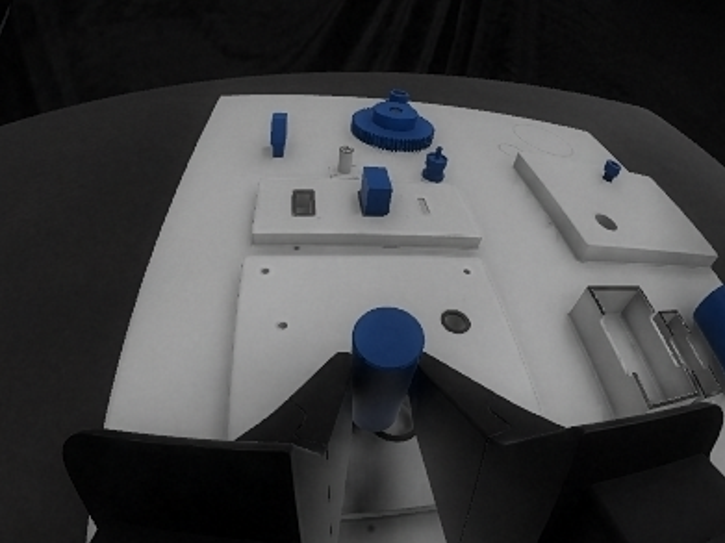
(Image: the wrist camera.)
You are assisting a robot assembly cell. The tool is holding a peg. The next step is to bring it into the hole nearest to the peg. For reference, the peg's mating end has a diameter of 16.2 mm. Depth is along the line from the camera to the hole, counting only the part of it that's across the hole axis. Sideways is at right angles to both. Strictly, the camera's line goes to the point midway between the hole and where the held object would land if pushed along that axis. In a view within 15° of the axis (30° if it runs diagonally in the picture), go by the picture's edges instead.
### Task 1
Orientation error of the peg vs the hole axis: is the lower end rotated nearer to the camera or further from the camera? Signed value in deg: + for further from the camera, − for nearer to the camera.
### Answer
9.0
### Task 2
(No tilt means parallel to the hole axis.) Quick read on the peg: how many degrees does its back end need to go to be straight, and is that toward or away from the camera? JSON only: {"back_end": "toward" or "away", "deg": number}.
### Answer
{"back_end": "away", "deg": 9.0}
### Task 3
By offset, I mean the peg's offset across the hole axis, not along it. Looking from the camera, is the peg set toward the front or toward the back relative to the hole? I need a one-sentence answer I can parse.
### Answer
It is set toward the front.
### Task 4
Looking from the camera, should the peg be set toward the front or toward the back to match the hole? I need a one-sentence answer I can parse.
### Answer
It should be set toward the back.
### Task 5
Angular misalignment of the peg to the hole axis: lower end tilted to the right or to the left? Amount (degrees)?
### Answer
Right, 1.5°
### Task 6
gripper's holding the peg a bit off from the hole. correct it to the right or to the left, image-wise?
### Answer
to the right
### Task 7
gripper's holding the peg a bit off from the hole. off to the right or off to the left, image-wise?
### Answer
to the left
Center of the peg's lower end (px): (373, 408)
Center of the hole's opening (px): (394, 411)
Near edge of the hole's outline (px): (387, 433)
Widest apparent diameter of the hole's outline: 51 px
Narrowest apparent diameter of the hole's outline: 44 px
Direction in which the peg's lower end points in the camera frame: [-0.02, 0.57, 0.82]
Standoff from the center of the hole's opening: 3 mm
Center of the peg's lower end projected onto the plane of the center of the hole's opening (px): (372, 412)
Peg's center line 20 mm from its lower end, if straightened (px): (383, 377)
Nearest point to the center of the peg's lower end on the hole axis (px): (396, 408)
